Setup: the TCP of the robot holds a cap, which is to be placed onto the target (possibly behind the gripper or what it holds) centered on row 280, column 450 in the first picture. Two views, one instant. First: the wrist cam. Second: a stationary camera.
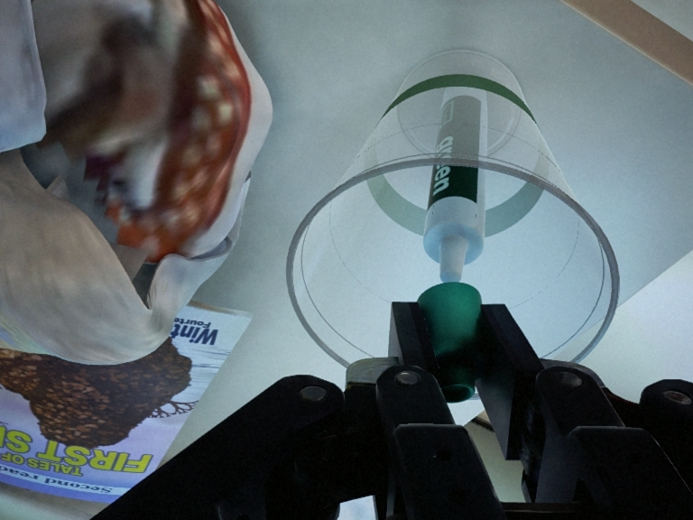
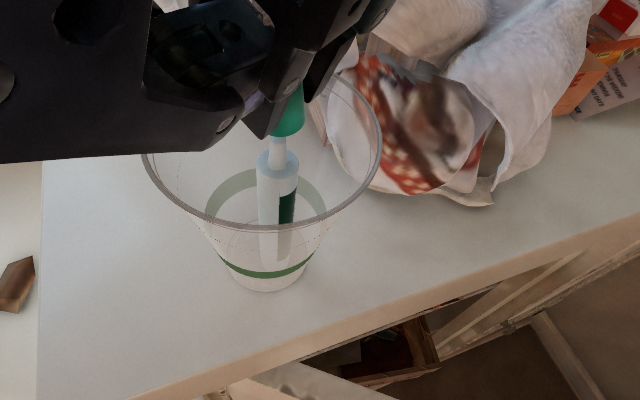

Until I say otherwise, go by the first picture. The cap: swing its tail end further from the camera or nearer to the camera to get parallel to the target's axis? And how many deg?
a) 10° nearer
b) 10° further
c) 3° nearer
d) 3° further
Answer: a

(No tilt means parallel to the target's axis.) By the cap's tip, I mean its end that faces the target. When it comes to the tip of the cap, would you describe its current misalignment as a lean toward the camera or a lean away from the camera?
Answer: Toward

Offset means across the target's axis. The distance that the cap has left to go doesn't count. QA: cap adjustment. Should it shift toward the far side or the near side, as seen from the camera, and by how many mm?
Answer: Far side, 1.5 mm

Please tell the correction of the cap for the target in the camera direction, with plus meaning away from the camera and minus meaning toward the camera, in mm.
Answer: +1.5 mm

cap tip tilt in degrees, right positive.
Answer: -6

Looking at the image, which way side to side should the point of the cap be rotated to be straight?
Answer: Right

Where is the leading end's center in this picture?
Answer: [447, 300]

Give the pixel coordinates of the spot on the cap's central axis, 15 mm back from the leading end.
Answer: [451, 348]

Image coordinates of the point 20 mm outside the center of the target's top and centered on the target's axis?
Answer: [447, 333]

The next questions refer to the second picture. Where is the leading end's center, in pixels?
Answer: [282, 120]

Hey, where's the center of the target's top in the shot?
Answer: [278, 136]

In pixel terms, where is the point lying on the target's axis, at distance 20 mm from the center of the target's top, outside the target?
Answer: [279, 95]

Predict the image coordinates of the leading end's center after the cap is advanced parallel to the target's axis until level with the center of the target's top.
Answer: [282, 138]

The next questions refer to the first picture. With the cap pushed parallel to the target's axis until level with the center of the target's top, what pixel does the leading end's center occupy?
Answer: [449, 276]
